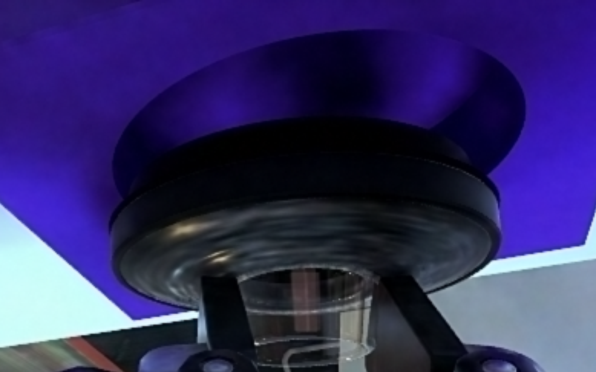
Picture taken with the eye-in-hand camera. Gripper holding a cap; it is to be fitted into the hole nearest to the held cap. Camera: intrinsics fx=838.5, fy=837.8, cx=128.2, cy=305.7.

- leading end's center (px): (294, 197)
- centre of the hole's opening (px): (310, 161)
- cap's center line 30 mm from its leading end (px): (302, 336)
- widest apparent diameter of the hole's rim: 418 px
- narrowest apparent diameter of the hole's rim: 205 px
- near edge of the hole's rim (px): (296, 37)
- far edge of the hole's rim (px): (319, 242)
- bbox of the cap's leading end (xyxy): [128, 115, 471, 252]
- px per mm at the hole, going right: 5.0
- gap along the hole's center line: 5.8 mm
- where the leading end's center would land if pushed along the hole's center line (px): (291, 173)
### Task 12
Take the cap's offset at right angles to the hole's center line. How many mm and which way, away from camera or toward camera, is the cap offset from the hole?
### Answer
3.5 mm away from the camera.
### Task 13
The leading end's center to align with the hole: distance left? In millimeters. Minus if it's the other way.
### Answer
-4.2
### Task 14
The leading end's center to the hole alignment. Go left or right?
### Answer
right
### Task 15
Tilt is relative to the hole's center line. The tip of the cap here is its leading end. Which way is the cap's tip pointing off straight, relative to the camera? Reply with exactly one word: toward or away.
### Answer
toward
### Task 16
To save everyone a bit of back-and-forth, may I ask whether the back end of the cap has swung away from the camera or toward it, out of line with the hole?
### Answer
Away
